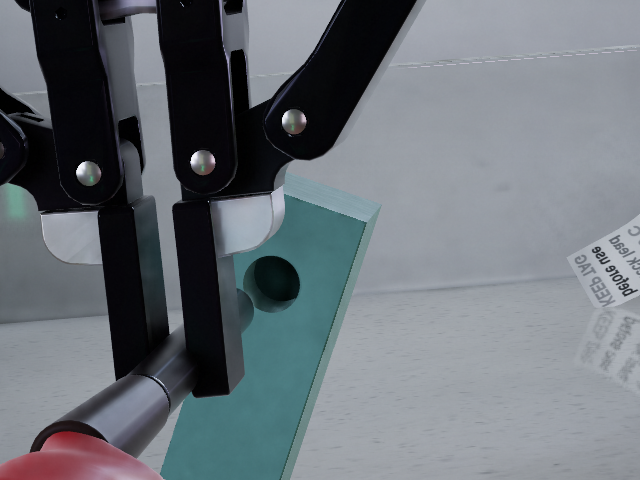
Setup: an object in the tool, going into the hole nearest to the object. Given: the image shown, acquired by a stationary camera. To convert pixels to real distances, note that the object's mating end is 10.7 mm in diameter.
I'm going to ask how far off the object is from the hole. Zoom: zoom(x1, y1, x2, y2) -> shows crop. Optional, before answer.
zoom(200, 210, 340, 350)
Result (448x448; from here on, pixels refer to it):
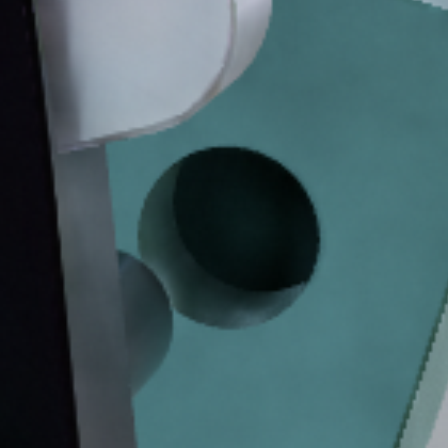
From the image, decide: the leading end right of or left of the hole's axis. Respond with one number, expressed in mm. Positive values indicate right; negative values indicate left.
-4
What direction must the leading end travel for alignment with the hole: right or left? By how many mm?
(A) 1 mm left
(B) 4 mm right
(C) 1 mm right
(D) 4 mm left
B
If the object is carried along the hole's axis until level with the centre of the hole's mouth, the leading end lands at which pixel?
[173, 245]
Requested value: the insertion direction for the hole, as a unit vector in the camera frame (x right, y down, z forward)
[0.13, -0.14, 0.98]
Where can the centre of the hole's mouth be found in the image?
[228, 237]
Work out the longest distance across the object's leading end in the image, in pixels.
151
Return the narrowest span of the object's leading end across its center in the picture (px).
146
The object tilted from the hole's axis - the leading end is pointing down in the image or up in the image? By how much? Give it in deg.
0 degrees
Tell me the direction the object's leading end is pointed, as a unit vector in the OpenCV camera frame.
[0.12, -0.13, 0.98]
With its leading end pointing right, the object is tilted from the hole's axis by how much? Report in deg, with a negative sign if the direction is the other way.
0
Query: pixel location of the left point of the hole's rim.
[137, 235]
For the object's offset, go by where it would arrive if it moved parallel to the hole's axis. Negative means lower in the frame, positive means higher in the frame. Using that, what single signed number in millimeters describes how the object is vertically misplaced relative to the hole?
-1 mm
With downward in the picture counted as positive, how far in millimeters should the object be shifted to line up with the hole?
-1 mm
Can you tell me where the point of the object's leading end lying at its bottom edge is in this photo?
[101, 392]
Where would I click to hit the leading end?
[101, 317]
